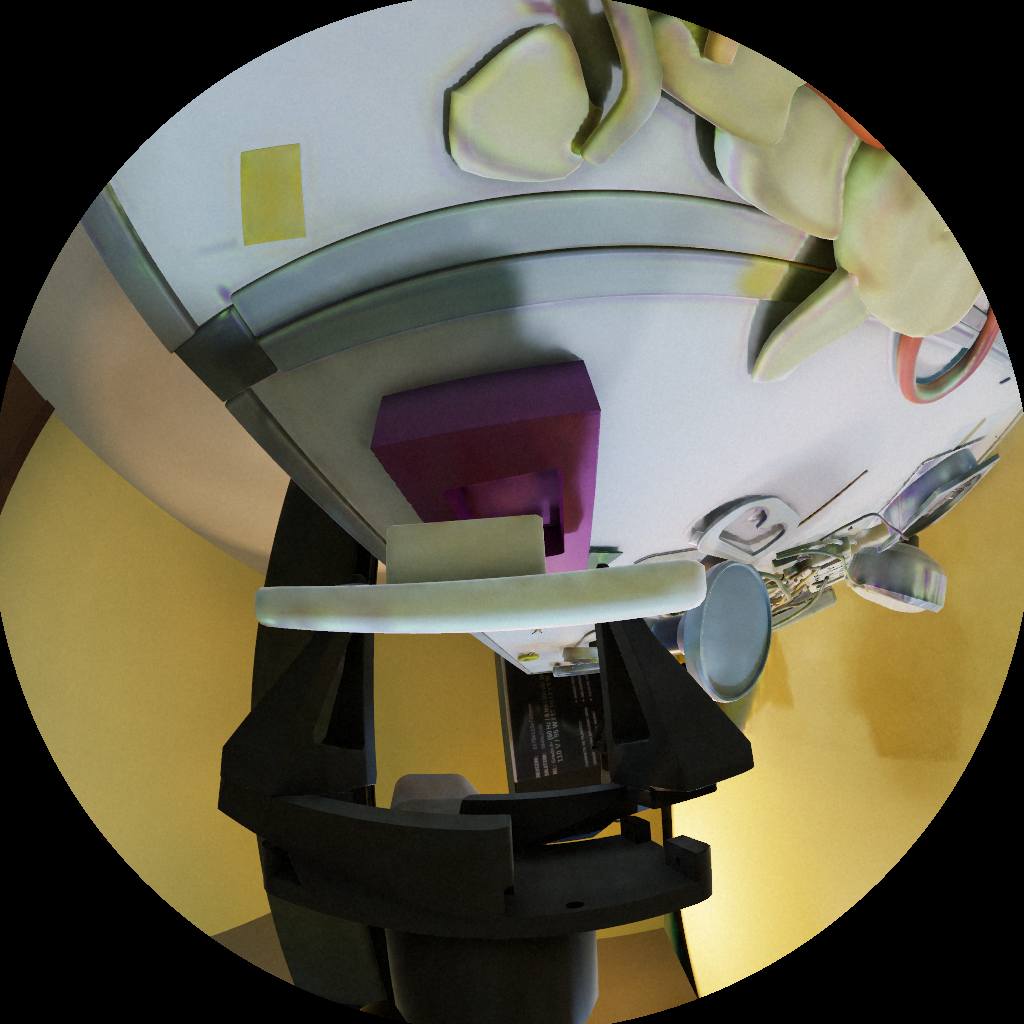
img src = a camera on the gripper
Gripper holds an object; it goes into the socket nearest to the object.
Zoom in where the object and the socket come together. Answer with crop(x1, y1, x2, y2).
crop(290, 240, 720, 670)
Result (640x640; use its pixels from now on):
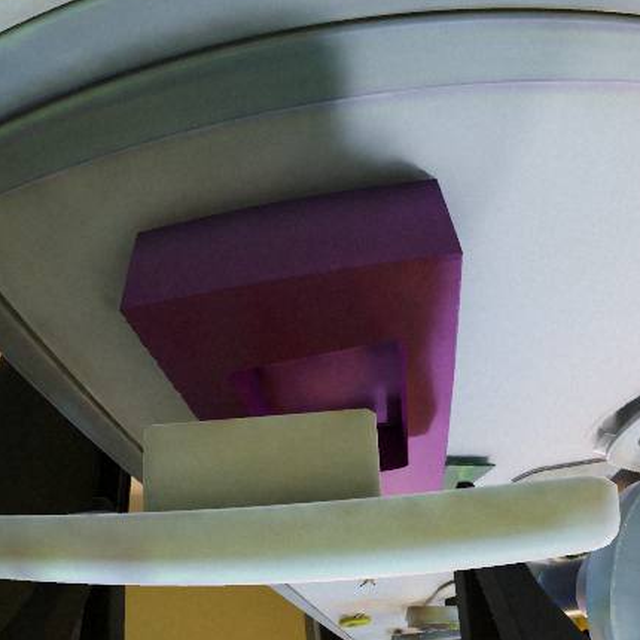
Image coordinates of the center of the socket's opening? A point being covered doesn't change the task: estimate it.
(335,429)
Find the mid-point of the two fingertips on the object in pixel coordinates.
(280,504)
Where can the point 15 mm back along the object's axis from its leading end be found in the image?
(279,532)
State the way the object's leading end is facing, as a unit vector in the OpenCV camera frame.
[-0.06, -0.95, 0.31]
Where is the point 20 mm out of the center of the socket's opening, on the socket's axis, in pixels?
(341,508)
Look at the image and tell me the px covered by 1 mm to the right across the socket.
4.2
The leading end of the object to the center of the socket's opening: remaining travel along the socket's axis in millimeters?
15.6 mm
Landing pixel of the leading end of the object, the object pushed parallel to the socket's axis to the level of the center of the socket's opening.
(274,386)
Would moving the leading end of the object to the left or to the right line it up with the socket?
Right
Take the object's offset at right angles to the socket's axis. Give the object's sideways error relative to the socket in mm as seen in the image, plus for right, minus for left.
-12.9 mm
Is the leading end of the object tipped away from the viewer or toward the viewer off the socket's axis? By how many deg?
12° toward
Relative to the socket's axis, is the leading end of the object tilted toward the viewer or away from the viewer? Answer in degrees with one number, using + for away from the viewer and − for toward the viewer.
-12
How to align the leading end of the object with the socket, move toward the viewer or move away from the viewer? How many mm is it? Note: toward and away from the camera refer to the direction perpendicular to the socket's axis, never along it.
20.6 mm away
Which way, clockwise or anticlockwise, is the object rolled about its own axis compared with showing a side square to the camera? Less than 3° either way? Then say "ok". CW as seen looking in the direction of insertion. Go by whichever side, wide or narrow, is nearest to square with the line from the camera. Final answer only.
Anticlockwise
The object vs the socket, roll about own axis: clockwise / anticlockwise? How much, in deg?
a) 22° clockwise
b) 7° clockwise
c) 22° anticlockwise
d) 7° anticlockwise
b
